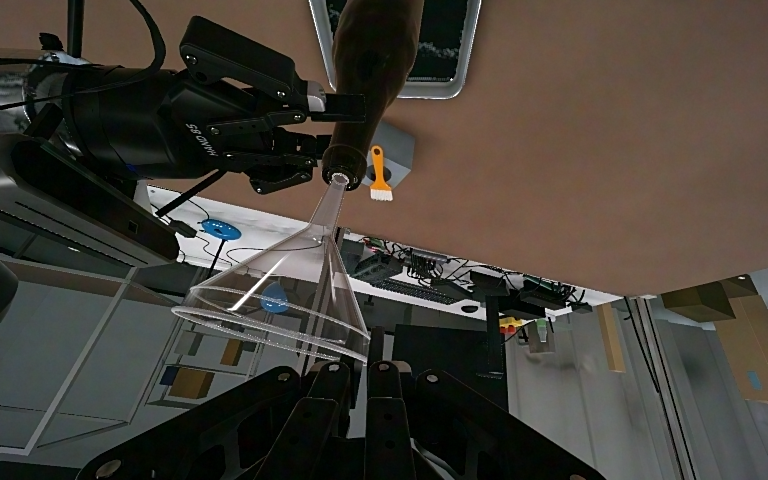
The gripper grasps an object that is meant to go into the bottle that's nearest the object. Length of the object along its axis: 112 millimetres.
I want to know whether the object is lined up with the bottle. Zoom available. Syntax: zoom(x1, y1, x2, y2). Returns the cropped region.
zoom(280, 140, 380, 240)
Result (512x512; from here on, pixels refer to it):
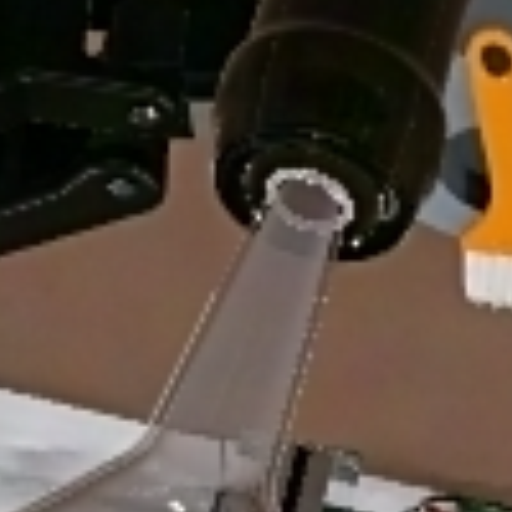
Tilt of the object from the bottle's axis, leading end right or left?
right
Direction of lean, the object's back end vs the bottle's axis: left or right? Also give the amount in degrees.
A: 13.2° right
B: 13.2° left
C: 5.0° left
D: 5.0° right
C
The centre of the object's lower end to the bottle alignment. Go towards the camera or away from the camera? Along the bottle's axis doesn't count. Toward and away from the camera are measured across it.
away
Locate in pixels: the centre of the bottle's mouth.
(312, 200)
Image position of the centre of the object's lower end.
(310, 196)
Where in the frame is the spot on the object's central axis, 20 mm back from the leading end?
(265, 312)
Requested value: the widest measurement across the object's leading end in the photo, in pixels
93
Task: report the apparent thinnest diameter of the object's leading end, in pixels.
55
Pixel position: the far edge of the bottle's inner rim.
(301, 241)
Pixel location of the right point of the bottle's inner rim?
(382, 222)
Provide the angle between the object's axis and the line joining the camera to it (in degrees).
53.2
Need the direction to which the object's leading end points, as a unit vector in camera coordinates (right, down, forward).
[0.22, -0.86, 0.46]
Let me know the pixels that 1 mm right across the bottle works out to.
7.3
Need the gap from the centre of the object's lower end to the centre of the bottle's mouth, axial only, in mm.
1.7
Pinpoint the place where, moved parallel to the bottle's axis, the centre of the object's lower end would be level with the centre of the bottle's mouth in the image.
(313, 187)
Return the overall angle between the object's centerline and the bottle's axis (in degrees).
5.0
